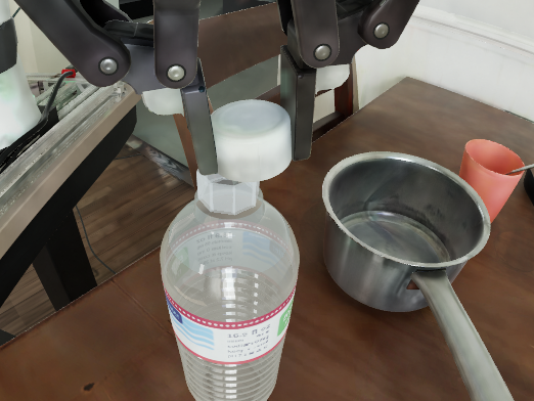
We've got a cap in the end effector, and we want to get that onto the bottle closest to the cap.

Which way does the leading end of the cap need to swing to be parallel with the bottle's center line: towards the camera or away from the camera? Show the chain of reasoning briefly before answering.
If it were straight, the cap would be seen about 57° from end-on
It's seen about 54° from end-on
Its rear end leans 57 - 54 = 3° towards the camera, so its leading end points away from the camera
Final answer: Towards
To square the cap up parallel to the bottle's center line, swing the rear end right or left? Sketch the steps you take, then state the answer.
Leading end at (251, 156)
10 mm back along its center line: (249, 134)
If it were straight, that would be at (251, 133)
The difference has a component of 2.6 px left
At about 2.81 px/mm, that's 2.6 / 2.81 = 0.9 mm
Its rear end leans asin(0.9 / 10) = 5° that way, so its leading end points right
Final answer: Right
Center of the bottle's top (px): (228, 168)
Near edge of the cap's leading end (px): (252, 182)
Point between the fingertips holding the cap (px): (249, 152)
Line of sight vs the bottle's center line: 56 degrees
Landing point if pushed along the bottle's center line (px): (250, 171)
